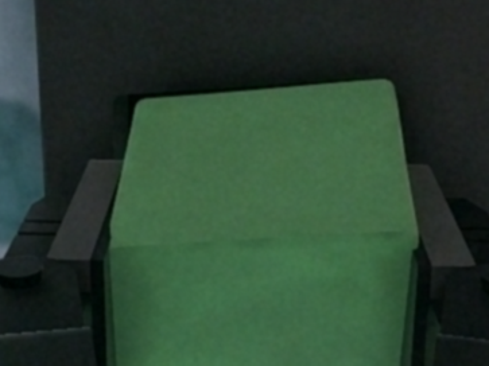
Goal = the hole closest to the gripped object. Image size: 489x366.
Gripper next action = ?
Tilt the gripped object's back end 5.8° nearer to the camera, pivoting on its leading end. Move the gripped object 4.0 mm to the left and 2.5 mm further from the camera. Then push it straight in.
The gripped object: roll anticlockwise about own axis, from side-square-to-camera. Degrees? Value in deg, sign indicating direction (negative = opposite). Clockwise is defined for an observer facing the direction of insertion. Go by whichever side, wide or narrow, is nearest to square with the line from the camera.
-1.1
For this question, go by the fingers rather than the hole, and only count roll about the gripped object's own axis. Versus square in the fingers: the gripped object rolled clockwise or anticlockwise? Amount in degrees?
anticlockwise, 0.7°
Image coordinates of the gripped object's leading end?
(262, 186)
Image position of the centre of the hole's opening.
(236, 192)
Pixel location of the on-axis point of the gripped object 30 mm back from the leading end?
(264, 308)
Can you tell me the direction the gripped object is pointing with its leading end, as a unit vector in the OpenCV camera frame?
[0.02, -0.49, 0.87]
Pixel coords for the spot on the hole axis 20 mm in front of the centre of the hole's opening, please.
(236, 255)
